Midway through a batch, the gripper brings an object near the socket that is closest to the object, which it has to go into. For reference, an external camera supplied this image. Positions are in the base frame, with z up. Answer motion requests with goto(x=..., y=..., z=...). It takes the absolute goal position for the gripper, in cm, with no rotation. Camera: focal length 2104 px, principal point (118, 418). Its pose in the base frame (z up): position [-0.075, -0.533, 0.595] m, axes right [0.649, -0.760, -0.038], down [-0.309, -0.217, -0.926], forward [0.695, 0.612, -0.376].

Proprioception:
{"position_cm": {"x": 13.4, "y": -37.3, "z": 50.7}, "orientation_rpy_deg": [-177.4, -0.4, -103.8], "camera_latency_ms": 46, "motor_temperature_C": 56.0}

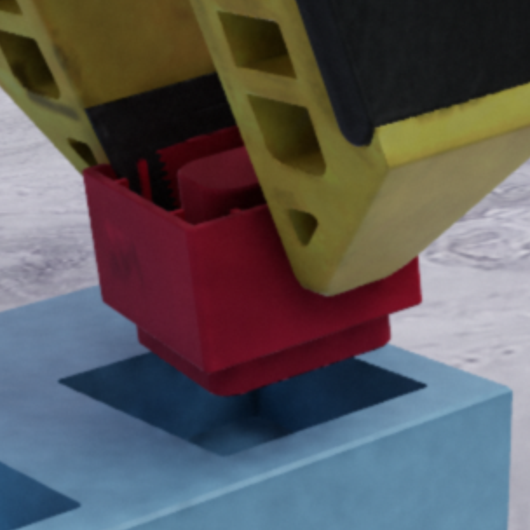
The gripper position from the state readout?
{"x": 13.4, "y": -37.3, "z": 50.7}
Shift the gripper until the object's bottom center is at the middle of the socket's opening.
goto(x=13.0, y=-37.2, z=50.2)
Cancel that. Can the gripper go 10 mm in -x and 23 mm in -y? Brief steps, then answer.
Now at {"x": 13.4, "y": -37.3, "z": 50.7}
Move by {"x": -1.0, "y": -2.3, "z": 0.0}
x: 13.4 - 1.0 = 12.4
y: -37.3 - 2.3 = -39.6
z: 50.7 + 0.0 = 50.7
Final answer: goto(x=12.4, y=-39.6, z=50.7)
